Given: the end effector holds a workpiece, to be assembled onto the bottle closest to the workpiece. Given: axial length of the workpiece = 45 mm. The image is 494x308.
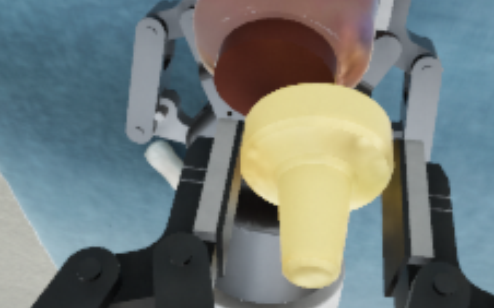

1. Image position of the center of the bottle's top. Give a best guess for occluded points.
(273, 86)
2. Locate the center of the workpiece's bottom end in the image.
(317, 134)
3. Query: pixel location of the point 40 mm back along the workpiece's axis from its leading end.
(309, 261)
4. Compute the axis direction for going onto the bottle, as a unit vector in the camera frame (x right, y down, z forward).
[0.14, -0.81, 0.56]
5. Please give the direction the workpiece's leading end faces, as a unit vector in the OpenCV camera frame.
[0.08, -0.81, 0.58]
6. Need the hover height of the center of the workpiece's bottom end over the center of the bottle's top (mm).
15 mm
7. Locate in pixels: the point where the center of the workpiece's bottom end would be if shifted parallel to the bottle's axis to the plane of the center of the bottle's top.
(322, 96)
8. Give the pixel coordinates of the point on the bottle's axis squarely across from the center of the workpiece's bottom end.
(266, 124)
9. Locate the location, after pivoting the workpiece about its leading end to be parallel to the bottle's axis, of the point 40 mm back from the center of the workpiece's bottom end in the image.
(301, 261)
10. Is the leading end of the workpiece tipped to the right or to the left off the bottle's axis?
left
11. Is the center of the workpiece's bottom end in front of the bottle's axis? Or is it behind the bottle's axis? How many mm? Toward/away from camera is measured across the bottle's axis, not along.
behind, 1 mm
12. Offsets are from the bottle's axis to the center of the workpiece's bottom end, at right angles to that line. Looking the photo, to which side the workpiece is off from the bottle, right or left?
Right
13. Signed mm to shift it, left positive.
15 mm
